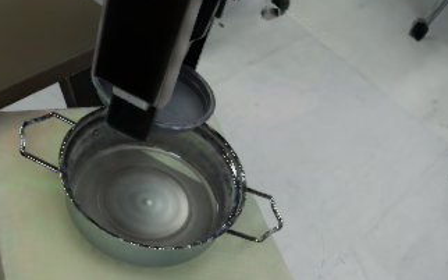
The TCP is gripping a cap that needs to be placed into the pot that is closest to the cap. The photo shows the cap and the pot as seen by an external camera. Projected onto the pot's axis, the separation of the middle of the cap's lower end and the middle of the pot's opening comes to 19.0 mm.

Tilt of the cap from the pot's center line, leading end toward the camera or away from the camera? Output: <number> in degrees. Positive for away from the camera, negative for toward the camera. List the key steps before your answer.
Leading end at [151, 98]
10 mm back along its center line: [156, 83]
If it were straight, that would be at [155, 84]
The difference has a component of 1.7 px away from the camera
At about 1.25 px/mm, that's 1.7 / 1.25 = 1.4 mm
Its back end leans asin(1.4 / 10) = 8° that way, so its leading end points toward the camera
Final answer: -8
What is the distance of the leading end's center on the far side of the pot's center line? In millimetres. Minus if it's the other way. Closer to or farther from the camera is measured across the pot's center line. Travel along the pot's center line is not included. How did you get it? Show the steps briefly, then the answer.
Leading end at [151, 98], pot at [157, 169]
Gap along the axis ≈ 19.0 mm
Pushed straight in, it lands at [144, 122]
Its miss has a component of 40.4 px away from the camera
Scale that way ≈ 1.33 px/mm
Offset = 40.4 / 1.33 = 30.4 mm
Final answer: 30.4
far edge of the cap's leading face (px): [160, 70]
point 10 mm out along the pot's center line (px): [161, 156]
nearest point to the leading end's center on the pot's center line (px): [165, 145]
